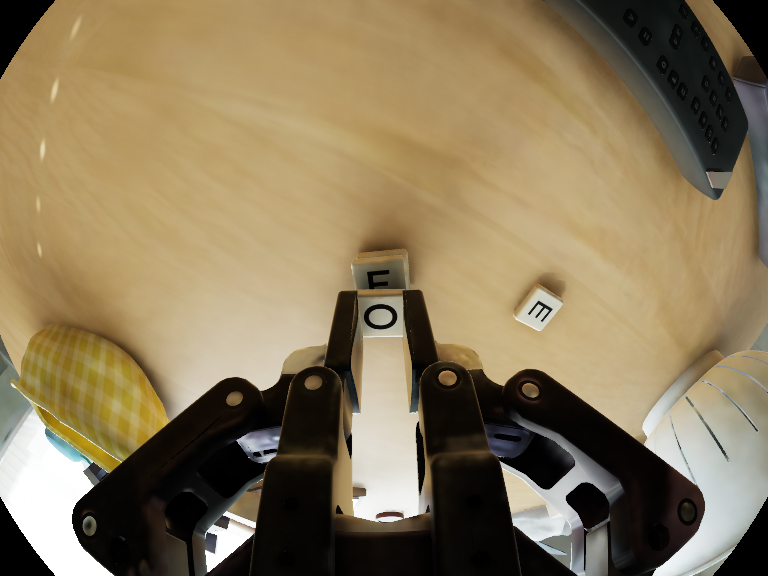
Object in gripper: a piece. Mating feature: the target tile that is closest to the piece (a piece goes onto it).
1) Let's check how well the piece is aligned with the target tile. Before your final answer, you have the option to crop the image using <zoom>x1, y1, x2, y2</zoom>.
<zoom>280, 230, 440, 390</zoom>
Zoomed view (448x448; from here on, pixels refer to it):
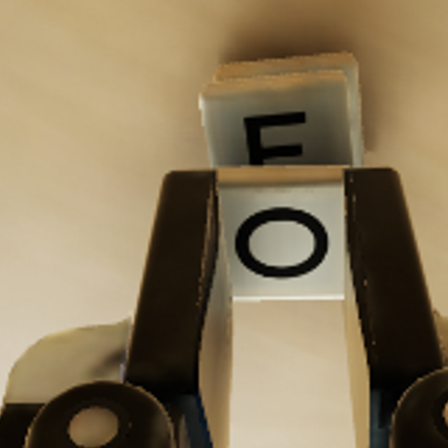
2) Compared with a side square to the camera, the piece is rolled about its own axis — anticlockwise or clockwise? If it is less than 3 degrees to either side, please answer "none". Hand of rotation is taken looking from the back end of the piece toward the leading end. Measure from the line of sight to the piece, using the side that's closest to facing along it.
none
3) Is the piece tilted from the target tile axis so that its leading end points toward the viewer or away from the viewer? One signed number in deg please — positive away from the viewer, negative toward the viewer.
1.0
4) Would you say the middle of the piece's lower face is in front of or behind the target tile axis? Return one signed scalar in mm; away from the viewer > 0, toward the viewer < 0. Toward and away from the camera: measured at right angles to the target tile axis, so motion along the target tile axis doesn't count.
8.5
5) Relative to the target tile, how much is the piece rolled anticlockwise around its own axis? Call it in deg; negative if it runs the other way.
-5.1
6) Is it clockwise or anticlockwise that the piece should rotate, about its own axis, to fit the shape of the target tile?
Anticlockwise
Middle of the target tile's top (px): [280, 152]
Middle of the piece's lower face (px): [282, 226]
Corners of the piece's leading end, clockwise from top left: [205, 164], [356, 161], [352, 282], [213, 285]
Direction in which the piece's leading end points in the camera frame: [-0.02, -0.49, 0.87]
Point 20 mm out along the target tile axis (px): [282, 243]
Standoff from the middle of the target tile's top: 4.3 mm
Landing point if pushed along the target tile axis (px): [281, 208]
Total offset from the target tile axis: 8.5 mm
